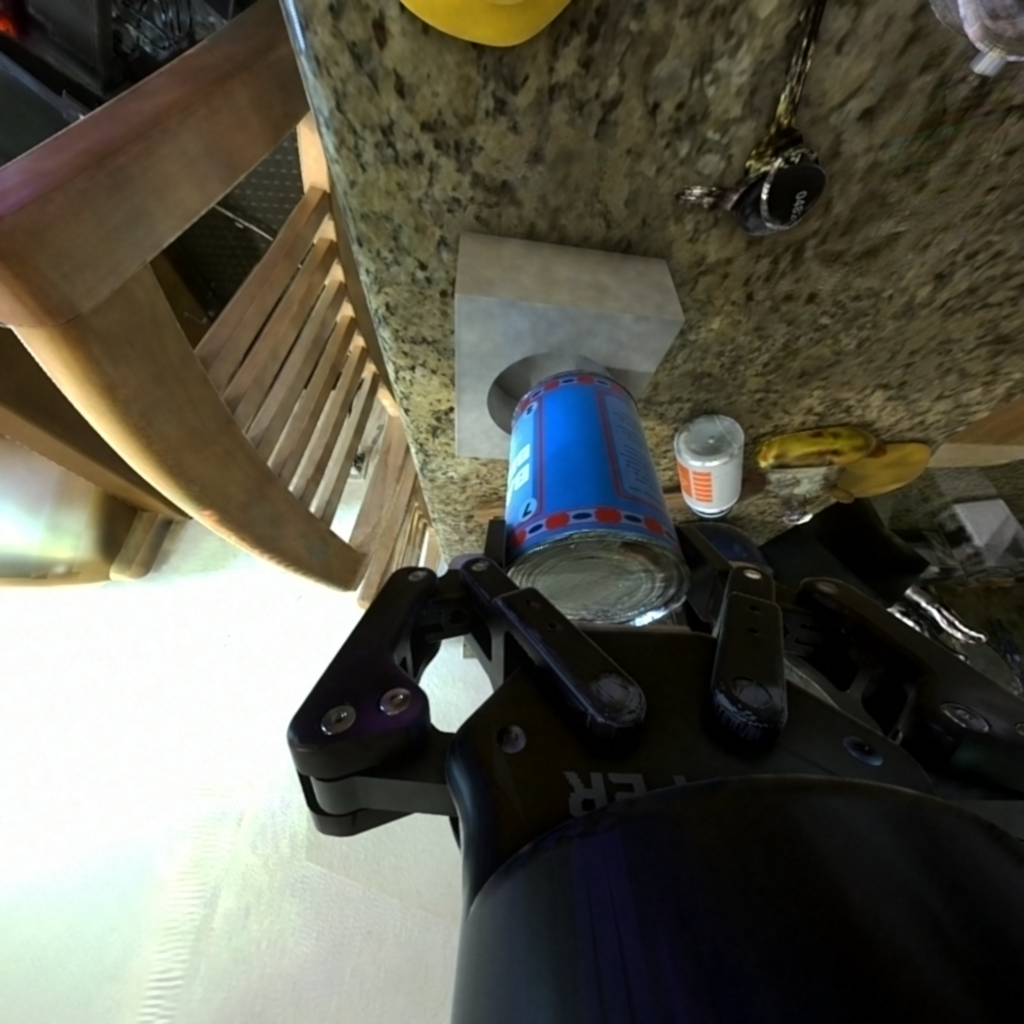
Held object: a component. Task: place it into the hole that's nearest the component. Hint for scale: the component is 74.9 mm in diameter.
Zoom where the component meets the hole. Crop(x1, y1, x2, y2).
crop(350, 170, 810, 630)
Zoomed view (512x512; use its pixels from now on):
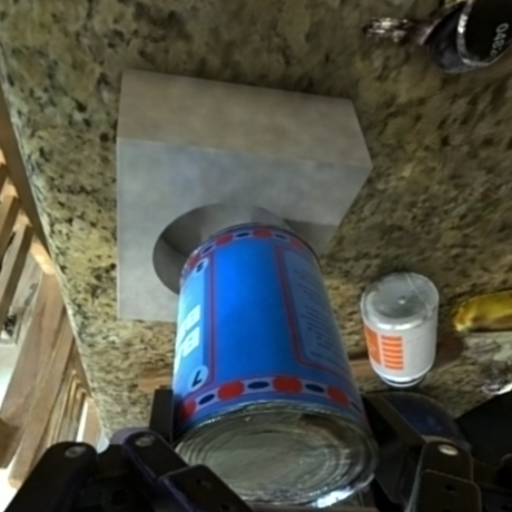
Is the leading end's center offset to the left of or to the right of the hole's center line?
right
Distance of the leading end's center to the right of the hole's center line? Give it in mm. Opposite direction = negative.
12.7
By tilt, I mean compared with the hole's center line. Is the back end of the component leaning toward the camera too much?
Yes
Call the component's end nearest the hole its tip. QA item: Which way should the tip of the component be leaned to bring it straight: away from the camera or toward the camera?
The tip should be leaned 16° toward the camera.
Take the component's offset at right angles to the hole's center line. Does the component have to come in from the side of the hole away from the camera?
Yes
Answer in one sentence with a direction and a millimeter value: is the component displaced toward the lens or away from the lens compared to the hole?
It is displaced 7.0 mm away from the lens.
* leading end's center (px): [249, 288]
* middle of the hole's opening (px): [222, 260]
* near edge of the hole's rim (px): [215, 203]
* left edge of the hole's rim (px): [154, 269]
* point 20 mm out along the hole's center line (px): [224, 289]
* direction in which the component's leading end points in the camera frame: [0.05, -0.74, 0.67]
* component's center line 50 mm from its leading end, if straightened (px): [257, 370]
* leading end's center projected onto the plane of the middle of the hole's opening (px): [246, 266]
